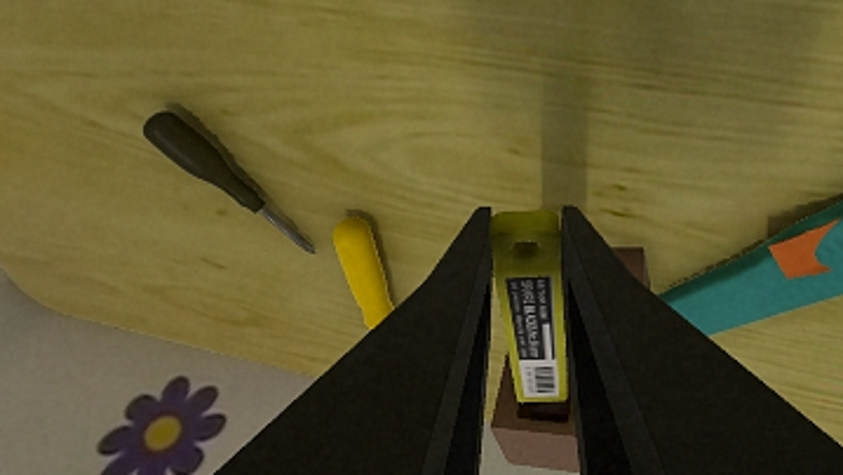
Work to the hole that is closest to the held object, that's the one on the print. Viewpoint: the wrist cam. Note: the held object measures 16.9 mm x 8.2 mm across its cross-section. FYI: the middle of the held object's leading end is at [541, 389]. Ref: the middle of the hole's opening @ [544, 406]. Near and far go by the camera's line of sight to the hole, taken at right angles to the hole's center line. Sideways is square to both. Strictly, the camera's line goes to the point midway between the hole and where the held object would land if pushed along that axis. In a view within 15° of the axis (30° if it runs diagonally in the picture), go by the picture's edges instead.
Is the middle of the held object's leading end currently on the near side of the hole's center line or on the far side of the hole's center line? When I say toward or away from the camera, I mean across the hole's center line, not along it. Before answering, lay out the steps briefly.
Leading end at [541, 389], hole at [544, 406]
Gap along the axis ≈ 2.7 mm
Pushed straight in, it lands at [543, 393]
Its miss has a component of 11.4 px to the far side
Scale that way ≈ 2.97 px/mm
Offset = 11.4 / 2.97 = 3.8 mm
Answer: Far side
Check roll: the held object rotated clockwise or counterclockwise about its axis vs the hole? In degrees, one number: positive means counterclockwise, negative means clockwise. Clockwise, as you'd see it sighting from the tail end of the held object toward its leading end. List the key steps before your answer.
Across its leading end, its midline runs from [517, 390] to [566, 388]
Matched to the hole, that would run from [517, 385] to [566, 393]
So it's rolled about 11° counterclockwise
Answer: +11
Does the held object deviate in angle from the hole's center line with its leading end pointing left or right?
Left
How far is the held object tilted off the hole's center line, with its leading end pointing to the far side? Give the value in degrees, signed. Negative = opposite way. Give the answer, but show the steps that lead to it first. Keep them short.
If it were straight, the held object would be seen about 30° from end-on
It's seen about 17° from end-on
Its tail end leans 30 - 17 = 13° to the near side, so its leading end points to the far side
Answer: +13
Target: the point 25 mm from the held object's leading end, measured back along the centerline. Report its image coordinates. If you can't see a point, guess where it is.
[539, 361]
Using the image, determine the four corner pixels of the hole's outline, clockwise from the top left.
[521, 389], [571, 394], [568, 423], [516, 418]
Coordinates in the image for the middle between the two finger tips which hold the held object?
[526, 228]
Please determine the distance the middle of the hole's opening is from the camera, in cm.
20.5 cm
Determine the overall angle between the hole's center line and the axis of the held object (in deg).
15
